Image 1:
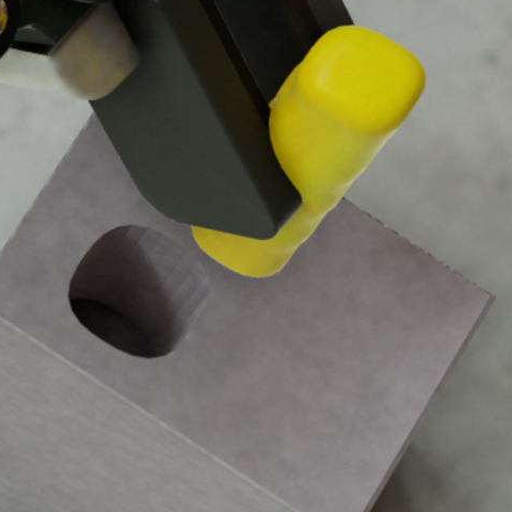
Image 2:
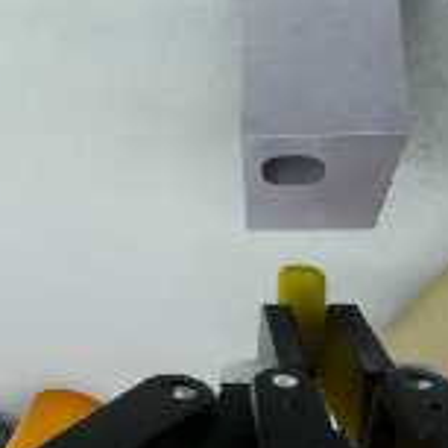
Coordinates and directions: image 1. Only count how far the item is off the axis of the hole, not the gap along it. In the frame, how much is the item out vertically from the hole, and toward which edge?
0.9 mm, toward the bottom edge
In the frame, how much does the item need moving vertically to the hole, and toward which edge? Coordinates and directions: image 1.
0.9 mm, toward the top edge
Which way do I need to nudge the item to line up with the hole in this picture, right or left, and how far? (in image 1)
Left, 6.1 mm
